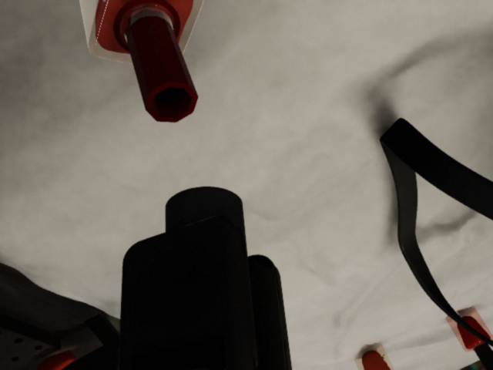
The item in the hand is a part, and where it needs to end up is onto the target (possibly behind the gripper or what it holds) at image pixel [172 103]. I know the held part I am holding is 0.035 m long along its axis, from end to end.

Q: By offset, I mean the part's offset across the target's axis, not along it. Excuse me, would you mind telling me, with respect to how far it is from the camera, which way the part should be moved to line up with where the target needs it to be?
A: Nearer the camera

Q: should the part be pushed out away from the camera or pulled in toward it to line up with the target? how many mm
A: pulled in toward the camera, 8.3 mm

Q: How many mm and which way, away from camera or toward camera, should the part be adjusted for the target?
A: 8.3 mm toward the camera.

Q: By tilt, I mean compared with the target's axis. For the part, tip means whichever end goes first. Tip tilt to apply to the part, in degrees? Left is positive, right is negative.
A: +13°

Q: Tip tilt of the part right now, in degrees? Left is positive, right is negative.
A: -13°

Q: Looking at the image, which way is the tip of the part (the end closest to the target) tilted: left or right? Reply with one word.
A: right

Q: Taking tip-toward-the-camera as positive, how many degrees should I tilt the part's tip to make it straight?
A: -5 degrees

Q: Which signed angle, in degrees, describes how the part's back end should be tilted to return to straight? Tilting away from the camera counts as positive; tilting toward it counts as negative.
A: -5°

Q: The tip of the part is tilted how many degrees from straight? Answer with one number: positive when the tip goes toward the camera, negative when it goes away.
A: +5°
